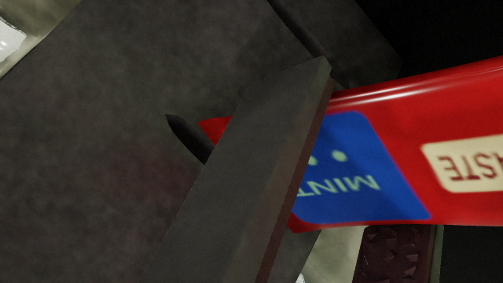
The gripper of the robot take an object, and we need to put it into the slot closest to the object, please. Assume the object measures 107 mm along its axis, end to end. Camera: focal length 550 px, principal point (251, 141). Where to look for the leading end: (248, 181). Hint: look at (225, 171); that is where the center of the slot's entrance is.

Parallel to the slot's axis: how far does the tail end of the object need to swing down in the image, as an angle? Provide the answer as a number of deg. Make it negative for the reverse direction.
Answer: -2
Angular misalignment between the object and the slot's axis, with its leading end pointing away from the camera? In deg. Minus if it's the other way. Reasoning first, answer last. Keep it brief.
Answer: If it were straight, the object would be seen about 36° from end-on
It's seen about 44° from end-on
Its tail end leans 44 - 36 = 8° away from the camera, so its leading end points toward the camera
So: -8
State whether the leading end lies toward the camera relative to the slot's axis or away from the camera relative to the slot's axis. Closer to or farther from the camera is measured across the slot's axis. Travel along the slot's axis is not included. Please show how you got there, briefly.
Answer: Leading end at (248, 181), slot at (225, 171)
Gap along the axis ≈ 5.7 mm
Pushed straight in, it lands at (237, 183)
Its miss has a component of 9.4 px away from the camera
Scale that way ≈ 2.84 px/mm
Offset = 9.4 / 2.84 = 3.3 mm
So: Away
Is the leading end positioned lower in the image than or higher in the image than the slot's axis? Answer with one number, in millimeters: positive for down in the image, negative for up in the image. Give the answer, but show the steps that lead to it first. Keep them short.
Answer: Leading end at (248, 181), slot at (225, 171)
Gap along the axis ≈ 5.7 mm
Pushed straight in, it lands at (237, 183)
Its miss has a component of 14.1 px down in the image
Scale that way ≈ 3.44 px/mm
Offset = 14.1 / 3.44 = 4.1 mm
So: 4.1
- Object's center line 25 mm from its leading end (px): (315, 172)
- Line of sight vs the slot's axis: 34°
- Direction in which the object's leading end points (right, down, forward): [-0.69, 0.14, 0.71]
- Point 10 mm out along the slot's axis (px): (244, 167)
